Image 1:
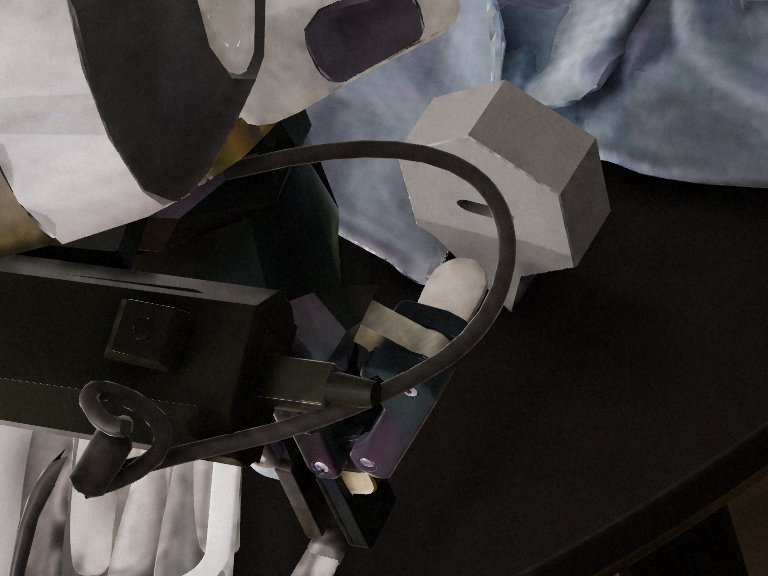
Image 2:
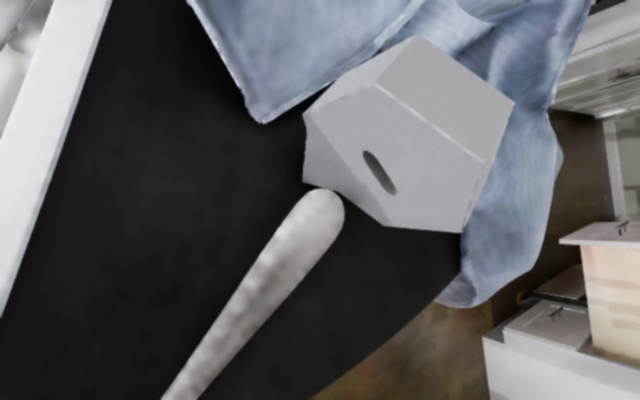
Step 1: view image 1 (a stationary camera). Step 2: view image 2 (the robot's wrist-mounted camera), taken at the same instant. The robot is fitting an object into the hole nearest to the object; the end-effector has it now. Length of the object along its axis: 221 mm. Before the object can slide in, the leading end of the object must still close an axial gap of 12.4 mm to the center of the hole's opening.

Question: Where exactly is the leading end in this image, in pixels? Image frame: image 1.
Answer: (469, 259)

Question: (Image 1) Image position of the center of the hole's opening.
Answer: (485, 210)

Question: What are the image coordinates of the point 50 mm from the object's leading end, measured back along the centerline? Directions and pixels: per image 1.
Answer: (409, 381)

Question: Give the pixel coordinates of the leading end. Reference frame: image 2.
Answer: (337, 195)

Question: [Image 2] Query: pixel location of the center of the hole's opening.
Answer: (380, 174)

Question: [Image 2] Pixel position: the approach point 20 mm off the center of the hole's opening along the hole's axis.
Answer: (351, 215)

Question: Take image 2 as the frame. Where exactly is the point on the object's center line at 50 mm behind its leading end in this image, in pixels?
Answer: (247, 312)

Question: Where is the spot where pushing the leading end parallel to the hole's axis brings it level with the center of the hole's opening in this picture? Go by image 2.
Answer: (354, 172)

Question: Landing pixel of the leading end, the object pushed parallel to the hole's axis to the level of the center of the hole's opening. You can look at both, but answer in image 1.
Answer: (486, 233)

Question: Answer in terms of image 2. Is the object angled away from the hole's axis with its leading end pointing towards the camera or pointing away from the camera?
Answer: towards

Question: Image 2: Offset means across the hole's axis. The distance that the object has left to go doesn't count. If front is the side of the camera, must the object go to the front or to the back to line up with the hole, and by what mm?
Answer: To the front, 9 mm.

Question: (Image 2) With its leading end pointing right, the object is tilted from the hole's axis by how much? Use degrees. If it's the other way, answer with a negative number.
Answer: 0.8

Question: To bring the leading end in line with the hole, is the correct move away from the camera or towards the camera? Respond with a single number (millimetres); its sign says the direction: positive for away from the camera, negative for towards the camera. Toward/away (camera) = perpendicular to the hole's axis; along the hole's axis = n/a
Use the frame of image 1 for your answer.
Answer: -11

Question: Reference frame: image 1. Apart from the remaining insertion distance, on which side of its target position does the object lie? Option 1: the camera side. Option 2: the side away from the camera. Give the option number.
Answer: 2

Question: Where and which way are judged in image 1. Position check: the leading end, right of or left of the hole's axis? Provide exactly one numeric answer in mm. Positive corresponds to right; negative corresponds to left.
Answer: 5

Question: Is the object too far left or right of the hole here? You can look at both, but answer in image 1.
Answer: right
